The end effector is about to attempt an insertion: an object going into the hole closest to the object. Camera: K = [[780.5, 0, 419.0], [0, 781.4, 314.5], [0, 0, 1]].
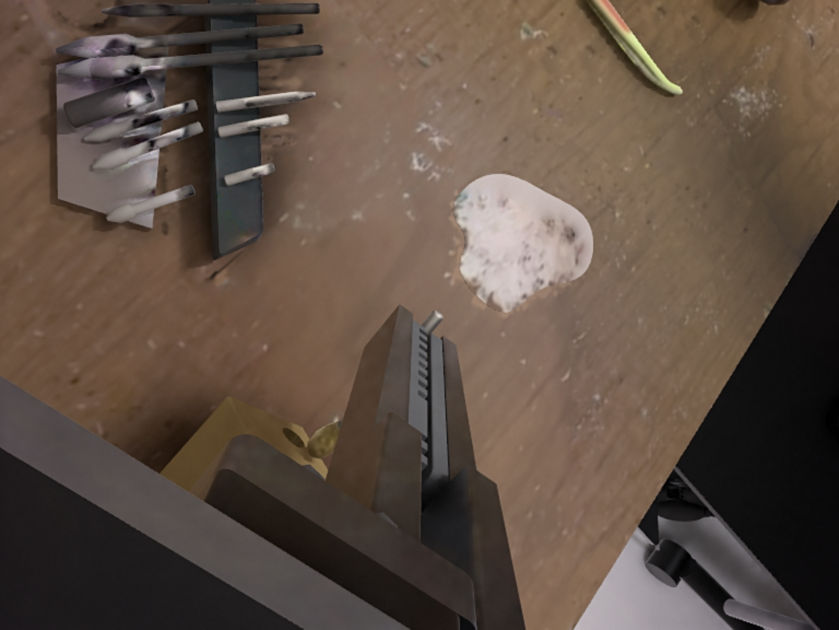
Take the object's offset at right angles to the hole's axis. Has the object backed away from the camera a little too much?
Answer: No

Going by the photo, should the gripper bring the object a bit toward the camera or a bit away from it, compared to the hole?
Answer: A bit away from the camera, 3.6 mm.

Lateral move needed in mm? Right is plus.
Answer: -5.8 mm

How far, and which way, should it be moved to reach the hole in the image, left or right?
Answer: 5.8 mm left

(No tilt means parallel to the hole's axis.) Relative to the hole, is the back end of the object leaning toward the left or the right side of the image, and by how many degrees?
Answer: Toward the left side, 1.8 degrees

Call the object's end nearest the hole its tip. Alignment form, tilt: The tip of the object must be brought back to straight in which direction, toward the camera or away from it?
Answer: The tip must be brought back 13.9° toward the camera.
